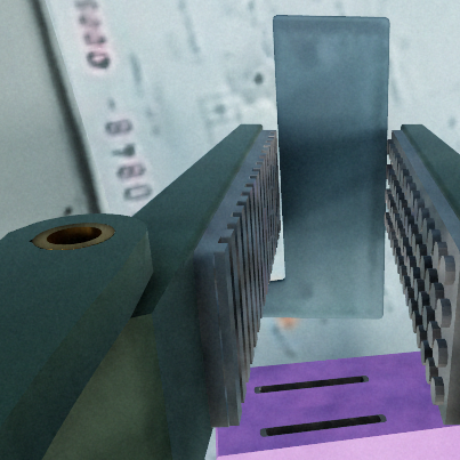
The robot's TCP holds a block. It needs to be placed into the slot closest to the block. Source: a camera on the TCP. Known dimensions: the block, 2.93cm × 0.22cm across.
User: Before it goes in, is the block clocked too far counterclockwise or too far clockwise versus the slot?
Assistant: clockwise

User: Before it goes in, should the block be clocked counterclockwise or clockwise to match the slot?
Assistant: counterclockwise

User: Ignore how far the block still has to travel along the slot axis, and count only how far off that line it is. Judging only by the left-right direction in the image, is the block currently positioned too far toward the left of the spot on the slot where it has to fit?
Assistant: Yes

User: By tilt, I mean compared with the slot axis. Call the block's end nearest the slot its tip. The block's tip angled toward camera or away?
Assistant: toward

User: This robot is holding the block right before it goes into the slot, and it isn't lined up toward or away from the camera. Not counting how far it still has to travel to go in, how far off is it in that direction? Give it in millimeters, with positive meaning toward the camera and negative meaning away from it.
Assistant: +1.6 mm

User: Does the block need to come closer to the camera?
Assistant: No.
